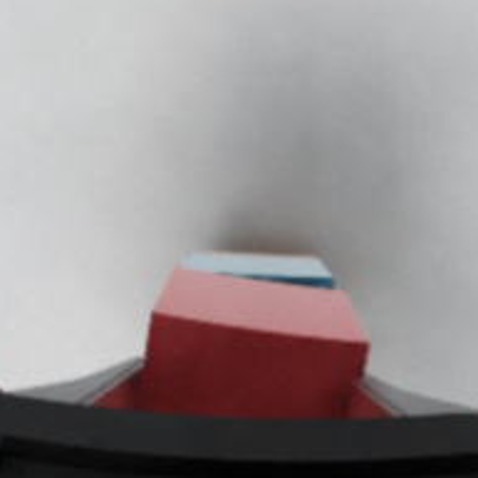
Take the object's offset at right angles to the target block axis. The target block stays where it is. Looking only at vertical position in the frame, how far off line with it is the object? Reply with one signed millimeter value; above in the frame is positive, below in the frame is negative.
+2.1 mm

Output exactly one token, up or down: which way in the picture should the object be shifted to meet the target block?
down

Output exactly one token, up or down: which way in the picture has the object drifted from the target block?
up

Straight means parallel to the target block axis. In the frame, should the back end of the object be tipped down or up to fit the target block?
up

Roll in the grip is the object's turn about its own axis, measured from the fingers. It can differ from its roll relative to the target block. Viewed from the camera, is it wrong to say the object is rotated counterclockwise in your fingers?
Yes

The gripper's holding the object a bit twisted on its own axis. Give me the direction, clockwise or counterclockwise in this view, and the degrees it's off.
Clockwise, 7°

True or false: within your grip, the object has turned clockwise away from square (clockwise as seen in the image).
True

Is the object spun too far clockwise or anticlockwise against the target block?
clockwise

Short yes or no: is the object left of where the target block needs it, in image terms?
Yes
